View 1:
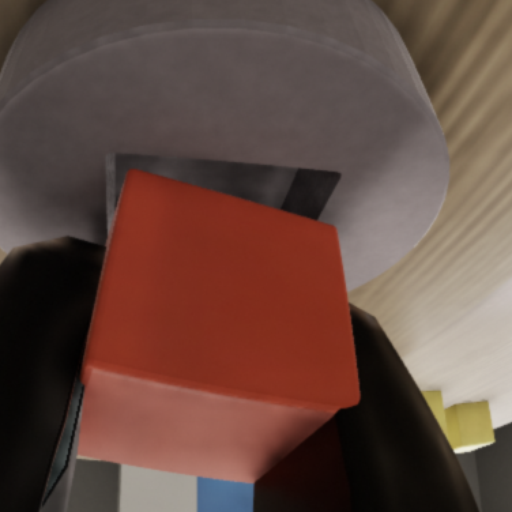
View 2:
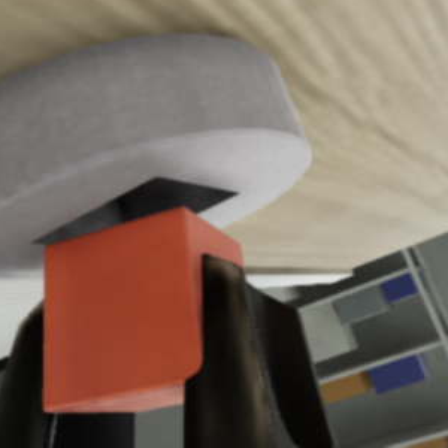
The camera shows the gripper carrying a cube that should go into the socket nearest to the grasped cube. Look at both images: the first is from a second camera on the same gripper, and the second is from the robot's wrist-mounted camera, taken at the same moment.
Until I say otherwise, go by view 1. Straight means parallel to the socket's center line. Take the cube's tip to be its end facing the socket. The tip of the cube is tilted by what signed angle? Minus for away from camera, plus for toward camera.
-10°
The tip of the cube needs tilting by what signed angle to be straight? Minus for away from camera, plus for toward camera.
+10°
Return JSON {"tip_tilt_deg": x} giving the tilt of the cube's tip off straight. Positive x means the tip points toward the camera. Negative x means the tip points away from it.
{"tip_tilt_deg": -10}
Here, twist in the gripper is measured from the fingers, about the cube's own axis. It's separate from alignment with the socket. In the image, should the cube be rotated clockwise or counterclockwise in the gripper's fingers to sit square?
counterclockwise
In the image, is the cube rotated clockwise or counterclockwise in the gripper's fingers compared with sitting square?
clockwise
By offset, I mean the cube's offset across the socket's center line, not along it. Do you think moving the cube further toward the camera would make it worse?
No
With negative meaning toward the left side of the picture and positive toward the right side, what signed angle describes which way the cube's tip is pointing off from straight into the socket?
+3°
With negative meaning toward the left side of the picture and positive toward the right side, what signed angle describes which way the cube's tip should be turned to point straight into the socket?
-3°
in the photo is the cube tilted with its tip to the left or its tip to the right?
right
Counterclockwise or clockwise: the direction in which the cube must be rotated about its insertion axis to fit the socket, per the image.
counterclockwise
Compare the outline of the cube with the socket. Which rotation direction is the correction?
Counterclockwise
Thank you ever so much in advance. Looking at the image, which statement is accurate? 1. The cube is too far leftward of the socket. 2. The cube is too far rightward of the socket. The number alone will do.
1
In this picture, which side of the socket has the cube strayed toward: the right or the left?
It has strayed toward the left.
